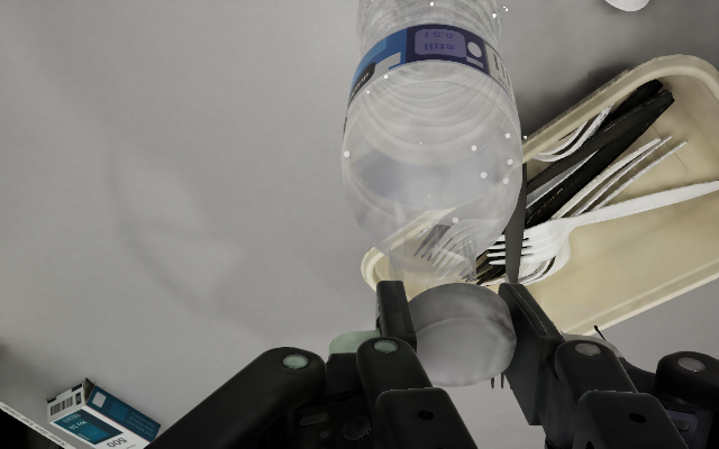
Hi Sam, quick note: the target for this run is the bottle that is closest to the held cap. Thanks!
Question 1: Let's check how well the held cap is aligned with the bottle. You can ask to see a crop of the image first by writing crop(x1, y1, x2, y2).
crop(350, 190, 550, 390)
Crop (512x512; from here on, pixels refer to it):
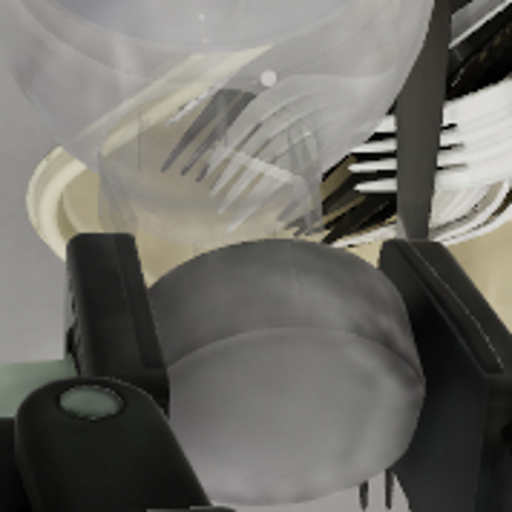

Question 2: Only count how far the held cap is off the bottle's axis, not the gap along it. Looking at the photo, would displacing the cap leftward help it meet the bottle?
Yes

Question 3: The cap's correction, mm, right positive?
-5.2 mm

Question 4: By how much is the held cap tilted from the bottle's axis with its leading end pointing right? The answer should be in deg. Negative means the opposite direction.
-5

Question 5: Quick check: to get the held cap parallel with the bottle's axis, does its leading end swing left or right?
right

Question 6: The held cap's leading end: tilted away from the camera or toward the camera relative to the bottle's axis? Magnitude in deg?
0°

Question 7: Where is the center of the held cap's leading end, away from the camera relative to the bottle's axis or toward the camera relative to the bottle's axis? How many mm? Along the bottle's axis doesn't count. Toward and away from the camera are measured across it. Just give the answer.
away, 5.7 mm

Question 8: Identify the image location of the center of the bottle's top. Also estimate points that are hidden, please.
(210, 228)

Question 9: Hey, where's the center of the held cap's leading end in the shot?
(262, 331)

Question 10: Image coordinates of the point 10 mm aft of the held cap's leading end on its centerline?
(276, 408)

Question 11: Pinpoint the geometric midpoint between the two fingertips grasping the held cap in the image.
(248, 316)

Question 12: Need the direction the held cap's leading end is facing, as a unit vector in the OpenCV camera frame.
[-0.02, -0.66, 0.75]

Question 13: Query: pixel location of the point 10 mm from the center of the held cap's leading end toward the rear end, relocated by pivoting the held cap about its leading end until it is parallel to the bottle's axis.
(266, 409)

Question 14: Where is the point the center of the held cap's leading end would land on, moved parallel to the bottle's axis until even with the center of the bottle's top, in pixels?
(259, 262)
